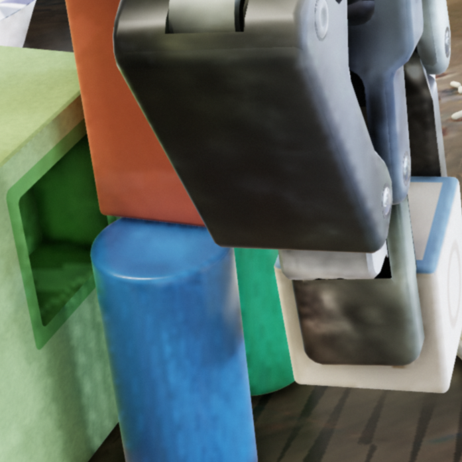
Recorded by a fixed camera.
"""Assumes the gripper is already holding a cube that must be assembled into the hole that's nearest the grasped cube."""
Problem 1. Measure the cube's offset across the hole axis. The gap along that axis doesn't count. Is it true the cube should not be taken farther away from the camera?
Yes
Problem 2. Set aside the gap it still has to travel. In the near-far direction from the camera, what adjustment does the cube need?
Move it nearer the camera.
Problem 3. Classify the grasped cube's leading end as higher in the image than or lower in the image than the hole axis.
lower
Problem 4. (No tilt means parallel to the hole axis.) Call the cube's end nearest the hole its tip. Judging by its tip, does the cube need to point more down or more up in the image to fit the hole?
up
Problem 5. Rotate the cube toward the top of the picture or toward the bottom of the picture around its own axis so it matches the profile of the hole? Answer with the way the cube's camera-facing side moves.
up
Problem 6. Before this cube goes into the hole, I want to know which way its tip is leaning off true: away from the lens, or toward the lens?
Toward the lens
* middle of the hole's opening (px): (68, 227)
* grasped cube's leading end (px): (300, 278)
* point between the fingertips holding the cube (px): (382, 297)
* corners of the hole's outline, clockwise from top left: (17, 200), (92, 127), (112, 251), (43, 329)
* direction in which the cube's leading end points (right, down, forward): [-0.93, -0.03, 0.36]
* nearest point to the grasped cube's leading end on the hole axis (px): (294, 262)
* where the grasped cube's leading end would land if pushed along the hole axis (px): (76, 243)
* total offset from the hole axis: 0.006 m
